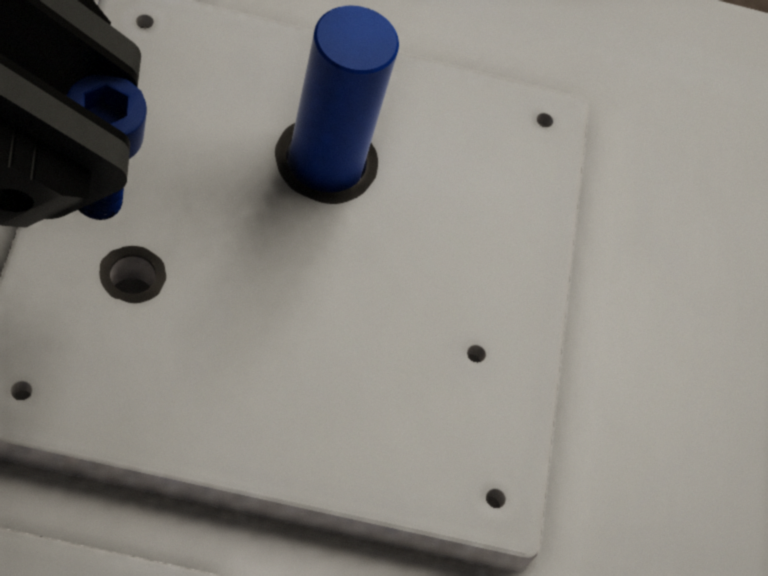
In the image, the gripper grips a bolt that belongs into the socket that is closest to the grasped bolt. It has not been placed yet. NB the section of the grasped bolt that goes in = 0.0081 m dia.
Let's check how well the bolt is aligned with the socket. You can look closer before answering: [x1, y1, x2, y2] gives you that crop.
[0, 90, 310, 400]
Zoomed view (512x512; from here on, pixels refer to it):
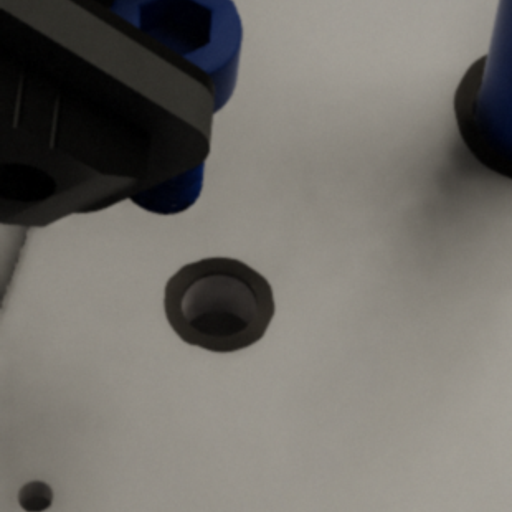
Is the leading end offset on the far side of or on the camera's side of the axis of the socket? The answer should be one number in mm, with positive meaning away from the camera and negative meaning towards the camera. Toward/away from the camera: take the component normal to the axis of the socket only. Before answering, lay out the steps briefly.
Leading end at (162, 184), socket at (219, 303)
Gap along the axis ≈ 29.5 mm
Pushed straight in, it lands at (164, 317)
Its miss has a component of 14.5 px towards the camera
Scale that way ≈ 7.46 px/mm
Offset = 14.5 / 7.46 = 1.9 mm
So: -1.9
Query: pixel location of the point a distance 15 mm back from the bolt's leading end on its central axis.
(168, 104)
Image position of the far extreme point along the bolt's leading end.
(163, 152)
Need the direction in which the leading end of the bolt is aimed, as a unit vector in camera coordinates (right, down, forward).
[-0.22, 0.48, 0.85]
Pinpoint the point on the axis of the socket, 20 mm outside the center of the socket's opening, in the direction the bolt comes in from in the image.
(222, 216)
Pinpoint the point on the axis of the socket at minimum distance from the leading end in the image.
(223, 170)
